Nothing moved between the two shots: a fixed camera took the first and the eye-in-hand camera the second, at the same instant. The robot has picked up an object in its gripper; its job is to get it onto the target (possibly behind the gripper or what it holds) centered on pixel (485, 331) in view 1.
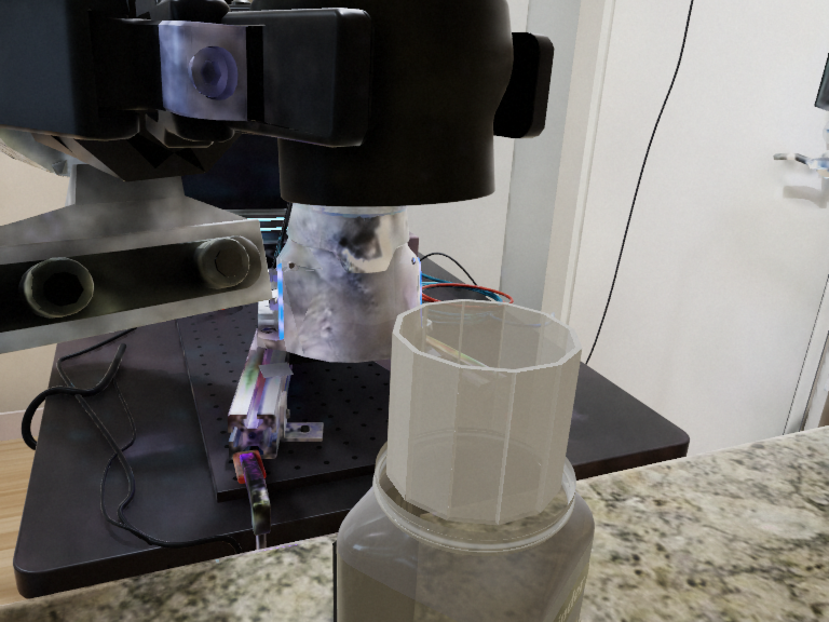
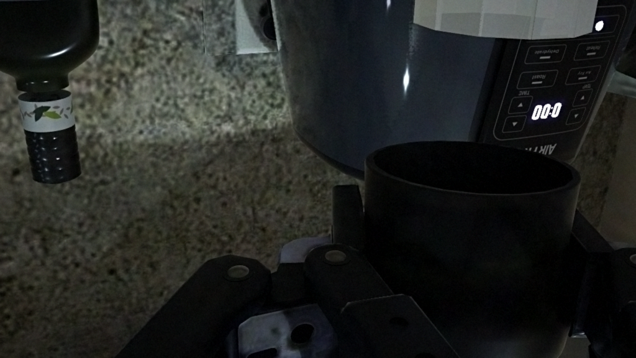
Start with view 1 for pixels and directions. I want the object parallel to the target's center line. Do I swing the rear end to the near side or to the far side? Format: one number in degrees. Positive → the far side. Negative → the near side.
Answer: -4
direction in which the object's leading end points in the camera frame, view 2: [0.02, -0.96, -0.29]
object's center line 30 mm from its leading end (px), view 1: [385, 49]
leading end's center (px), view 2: [470, 163]
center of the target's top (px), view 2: [498, 23]
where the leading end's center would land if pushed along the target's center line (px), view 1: [384, 308]
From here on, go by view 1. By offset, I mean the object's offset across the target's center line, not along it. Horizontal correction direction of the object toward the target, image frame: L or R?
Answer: R
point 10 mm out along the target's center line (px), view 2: [493, 65]
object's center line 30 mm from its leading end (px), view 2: [458, 284]
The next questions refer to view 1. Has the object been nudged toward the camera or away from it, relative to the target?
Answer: Away from it
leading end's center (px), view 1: [388, 194]
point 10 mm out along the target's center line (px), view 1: [490, 288]
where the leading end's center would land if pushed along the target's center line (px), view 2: [485, 40]
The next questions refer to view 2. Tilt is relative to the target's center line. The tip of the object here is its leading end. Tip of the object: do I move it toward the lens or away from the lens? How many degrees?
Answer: Toward the lens, 6°
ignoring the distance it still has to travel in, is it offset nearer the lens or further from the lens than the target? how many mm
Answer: nearer the lens, 25 mm
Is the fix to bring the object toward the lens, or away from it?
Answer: Away from the lens, 25 mm.
